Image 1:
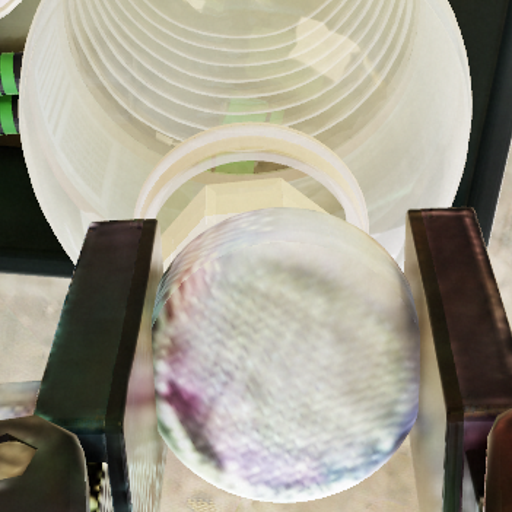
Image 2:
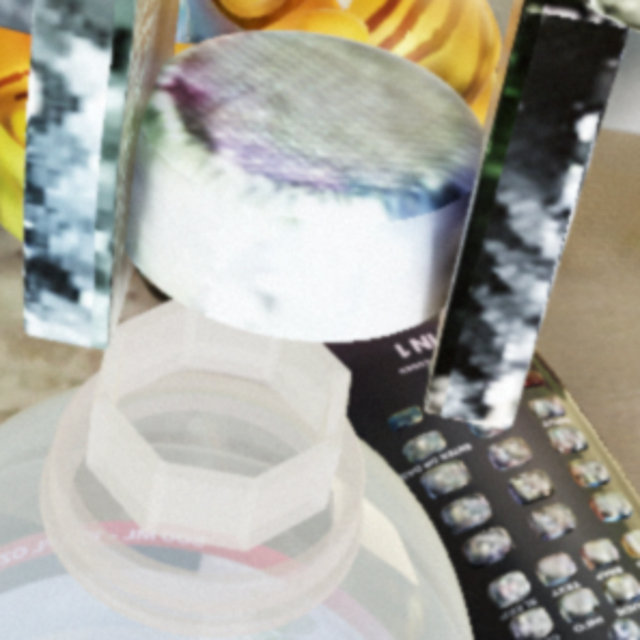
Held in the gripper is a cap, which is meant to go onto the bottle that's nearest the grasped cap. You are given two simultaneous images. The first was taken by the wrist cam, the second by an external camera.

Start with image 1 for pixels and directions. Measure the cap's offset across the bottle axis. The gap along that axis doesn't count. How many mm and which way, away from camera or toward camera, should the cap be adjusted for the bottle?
3.4 mm away from the camera.
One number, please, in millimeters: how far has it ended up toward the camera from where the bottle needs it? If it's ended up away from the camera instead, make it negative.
+3.4 mm
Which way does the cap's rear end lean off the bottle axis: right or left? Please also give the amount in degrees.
1.3° left
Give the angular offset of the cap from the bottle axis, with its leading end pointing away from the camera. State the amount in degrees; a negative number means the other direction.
10.6
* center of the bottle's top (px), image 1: [253, 294]
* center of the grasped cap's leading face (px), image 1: [283, 337]
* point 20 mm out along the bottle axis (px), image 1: [257, 398]
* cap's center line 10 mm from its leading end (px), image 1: [284, 377]
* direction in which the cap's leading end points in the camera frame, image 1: [-0.01, -0.32, 0.95]
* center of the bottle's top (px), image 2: [223, 388]
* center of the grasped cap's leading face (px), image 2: [292, 236]
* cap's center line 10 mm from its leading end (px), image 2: [313, 121]
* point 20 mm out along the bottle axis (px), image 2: [257, 207]
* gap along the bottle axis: 14.7 mm
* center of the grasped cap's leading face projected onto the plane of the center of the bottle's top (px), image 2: [265, 365]
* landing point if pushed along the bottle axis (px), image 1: [278, 265]
